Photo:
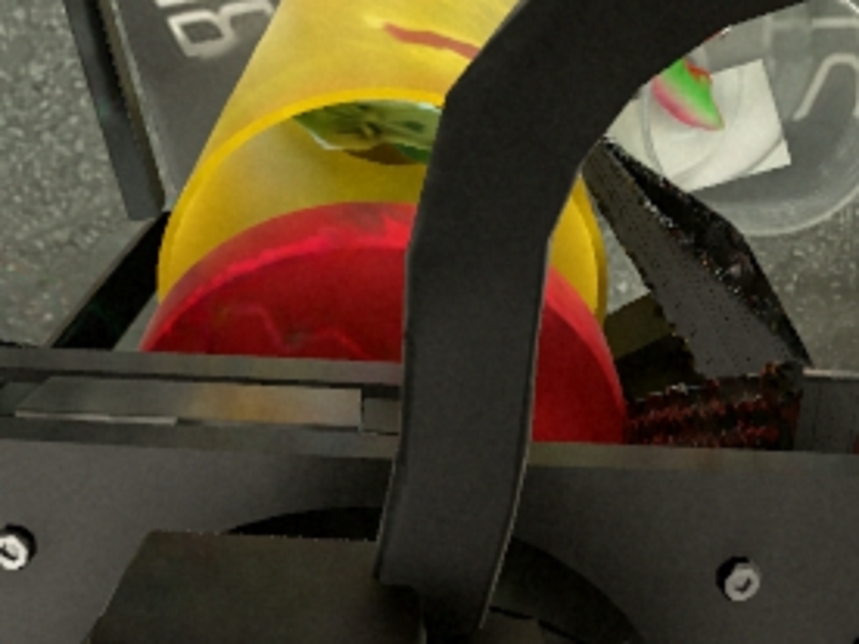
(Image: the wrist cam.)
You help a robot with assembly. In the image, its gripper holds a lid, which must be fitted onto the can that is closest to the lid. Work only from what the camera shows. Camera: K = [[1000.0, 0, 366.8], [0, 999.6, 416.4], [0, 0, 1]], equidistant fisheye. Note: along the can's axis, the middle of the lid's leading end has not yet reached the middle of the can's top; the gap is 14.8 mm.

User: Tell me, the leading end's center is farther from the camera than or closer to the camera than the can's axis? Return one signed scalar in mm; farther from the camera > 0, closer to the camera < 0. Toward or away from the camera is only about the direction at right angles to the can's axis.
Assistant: 16
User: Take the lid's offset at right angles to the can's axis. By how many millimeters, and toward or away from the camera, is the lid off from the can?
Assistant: 16 mm away from the camera.
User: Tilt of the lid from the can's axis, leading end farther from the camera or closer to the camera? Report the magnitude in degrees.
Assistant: 0°
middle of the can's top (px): [382, 305]
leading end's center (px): [373, 425]
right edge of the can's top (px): [607, 319]
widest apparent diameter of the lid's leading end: 485 px
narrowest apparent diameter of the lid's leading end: 389 px
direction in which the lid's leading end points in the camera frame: [0.03, -0.60, 0.80]
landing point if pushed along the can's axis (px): [376, 377]
